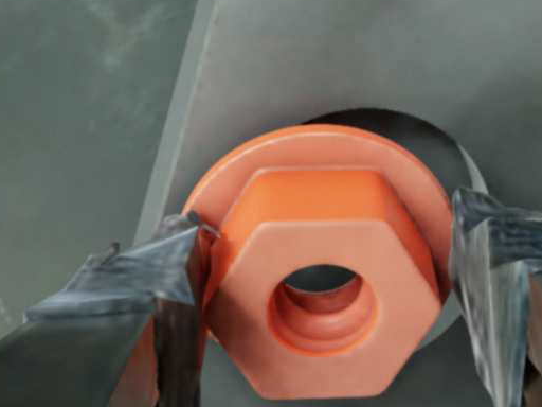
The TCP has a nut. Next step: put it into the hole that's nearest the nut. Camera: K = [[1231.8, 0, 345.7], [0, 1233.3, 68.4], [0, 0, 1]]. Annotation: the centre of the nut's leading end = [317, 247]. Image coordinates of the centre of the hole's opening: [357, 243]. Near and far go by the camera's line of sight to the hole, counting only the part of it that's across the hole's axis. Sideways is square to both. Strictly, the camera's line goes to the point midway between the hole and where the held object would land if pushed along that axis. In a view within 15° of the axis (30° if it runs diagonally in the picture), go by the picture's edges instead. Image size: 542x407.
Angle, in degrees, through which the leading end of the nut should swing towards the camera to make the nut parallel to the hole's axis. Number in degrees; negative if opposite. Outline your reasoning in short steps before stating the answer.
Leading end at [317, 247]
10 mm back along its center line: [321, 294]
If it were straight, that would be at [333, 283]
The difference has a component of 5.1 px away from the camera
At about 7.76 px/mm, that's 5.1 / 7.76 = 0.7 mm
Its rear end leans asin(0.7 / 10) = 4° that way, so its leading end points towards the camera
Final answer: -4

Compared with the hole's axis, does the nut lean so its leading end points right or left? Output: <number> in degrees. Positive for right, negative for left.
11

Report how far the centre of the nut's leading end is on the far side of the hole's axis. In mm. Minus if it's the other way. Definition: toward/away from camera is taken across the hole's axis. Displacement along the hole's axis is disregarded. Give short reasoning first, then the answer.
Leading end at [317, 247], hole at [357, 243]
Gap along the axis ≈ 10.4 mm
Pushed straight in, it lands at [302, 214]
Its miss has a component of 50.8 px towards the camera
Scale that way ≈ 6.88 px/mm
Offset = 50.8 / 6.88 = 7.4 mm
Final answer: -7.4

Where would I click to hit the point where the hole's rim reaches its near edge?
[299, 124]

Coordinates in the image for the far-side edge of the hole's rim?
[412, 353]

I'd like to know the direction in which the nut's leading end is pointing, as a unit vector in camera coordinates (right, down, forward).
[-0.06, -0.41, 0.91]

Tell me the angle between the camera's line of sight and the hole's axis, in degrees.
27 deg

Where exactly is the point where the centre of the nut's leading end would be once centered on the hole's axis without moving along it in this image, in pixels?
[376, 277]
